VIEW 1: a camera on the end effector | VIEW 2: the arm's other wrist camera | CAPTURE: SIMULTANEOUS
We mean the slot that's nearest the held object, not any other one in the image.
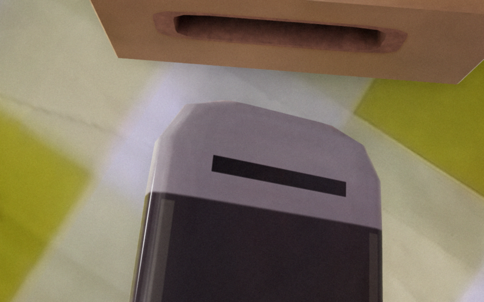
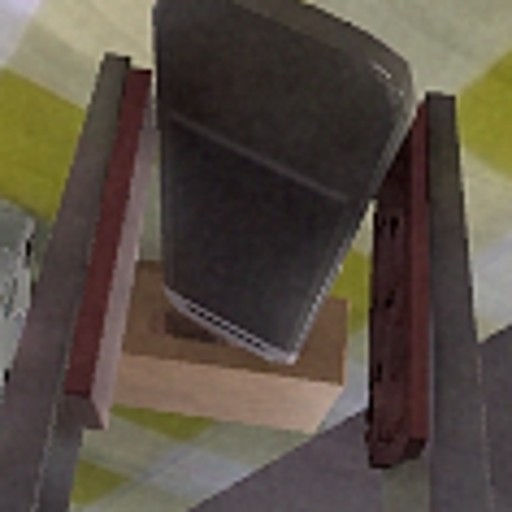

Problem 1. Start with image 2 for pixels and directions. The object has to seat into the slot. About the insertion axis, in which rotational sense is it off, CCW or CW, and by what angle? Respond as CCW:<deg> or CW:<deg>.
CW:21

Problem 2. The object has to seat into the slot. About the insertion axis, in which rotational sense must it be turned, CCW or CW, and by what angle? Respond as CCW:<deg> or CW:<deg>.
CCW:21

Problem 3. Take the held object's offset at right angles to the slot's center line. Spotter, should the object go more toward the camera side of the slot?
No
